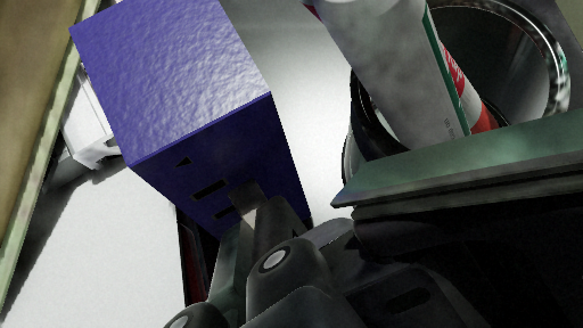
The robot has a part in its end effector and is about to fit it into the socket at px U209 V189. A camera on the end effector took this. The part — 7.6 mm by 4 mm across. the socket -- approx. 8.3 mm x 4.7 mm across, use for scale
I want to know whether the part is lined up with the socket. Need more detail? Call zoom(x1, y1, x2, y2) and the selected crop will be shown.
zoom(170, 100, 300, 230)
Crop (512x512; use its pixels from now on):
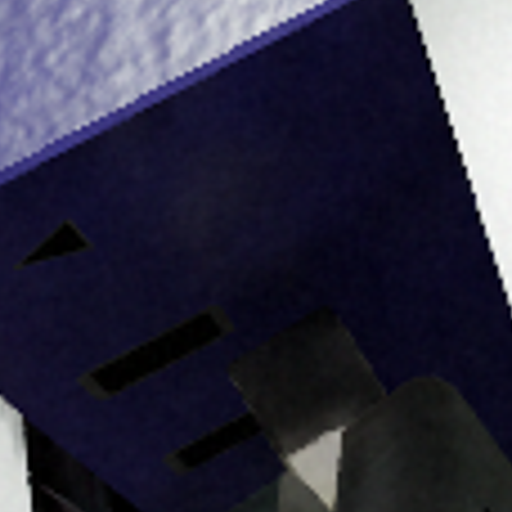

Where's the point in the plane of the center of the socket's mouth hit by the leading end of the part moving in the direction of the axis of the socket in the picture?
(257, 295)

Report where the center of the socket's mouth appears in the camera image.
(157, 353)

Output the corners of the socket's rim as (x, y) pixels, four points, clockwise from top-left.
(88, 374), (207, 311), (224, 333), (109, 395)

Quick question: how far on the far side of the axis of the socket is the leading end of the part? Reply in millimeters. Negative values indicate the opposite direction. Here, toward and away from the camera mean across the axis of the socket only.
-1.4

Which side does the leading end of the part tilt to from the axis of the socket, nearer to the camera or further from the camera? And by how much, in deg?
nearer, 8°

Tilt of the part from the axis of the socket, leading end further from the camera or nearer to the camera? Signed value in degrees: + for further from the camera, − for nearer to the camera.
-8

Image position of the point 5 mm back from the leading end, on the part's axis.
(321, 405)

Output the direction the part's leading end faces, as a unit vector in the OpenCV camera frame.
[-0.53, -0.82, 0.20]

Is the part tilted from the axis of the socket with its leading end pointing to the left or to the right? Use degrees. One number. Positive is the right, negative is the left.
-5

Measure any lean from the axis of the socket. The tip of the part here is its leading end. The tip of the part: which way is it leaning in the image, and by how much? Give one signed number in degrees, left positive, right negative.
5°

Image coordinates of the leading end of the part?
(279, 337)

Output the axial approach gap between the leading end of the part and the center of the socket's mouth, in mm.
3.2 mm

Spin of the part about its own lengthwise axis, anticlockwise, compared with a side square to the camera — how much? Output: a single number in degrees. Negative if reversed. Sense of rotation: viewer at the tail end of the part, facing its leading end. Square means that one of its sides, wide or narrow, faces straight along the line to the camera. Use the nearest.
4
